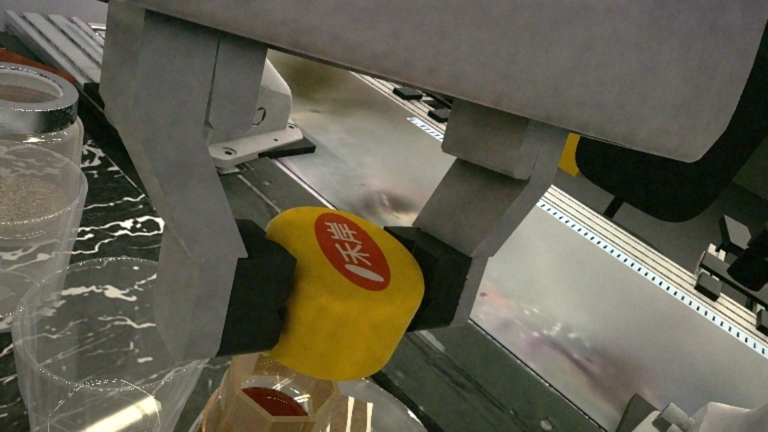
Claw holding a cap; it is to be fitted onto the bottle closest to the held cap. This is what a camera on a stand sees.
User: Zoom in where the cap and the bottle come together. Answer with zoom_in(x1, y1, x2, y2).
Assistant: zoom_in(150, 132, 450, 432)
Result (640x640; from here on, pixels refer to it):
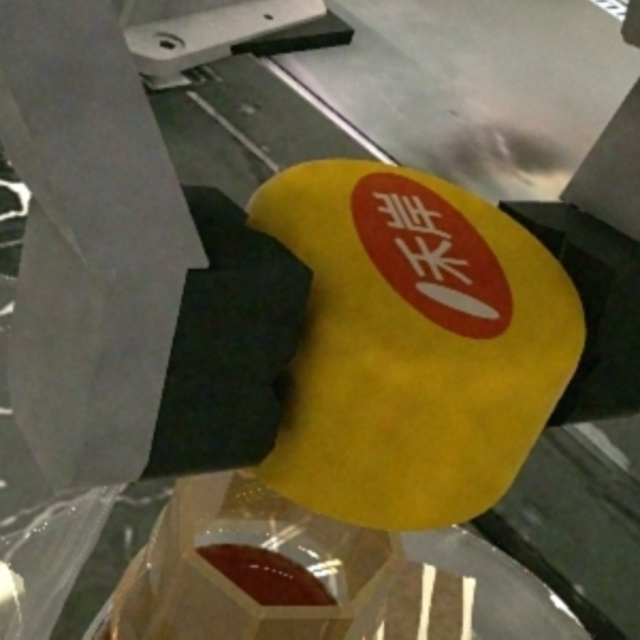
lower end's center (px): (360, 397)
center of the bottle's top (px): (292, 518)
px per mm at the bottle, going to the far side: 7.5
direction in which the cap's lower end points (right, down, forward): [-0.39, 0.82, 0.41]
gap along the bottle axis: 24.6 mm
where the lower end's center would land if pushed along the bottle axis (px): (287, 567)

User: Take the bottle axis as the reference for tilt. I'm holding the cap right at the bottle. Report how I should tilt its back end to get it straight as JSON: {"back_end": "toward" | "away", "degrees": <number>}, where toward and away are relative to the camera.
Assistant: {"back_end": "toward", "degrees": 4}

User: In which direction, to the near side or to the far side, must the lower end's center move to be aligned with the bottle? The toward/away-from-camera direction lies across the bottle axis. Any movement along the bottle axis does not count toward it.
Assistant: far side

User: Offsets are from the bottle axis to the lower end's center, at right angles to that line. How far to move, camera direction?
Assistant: 6.2 mm away from the camera.
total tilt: 4°
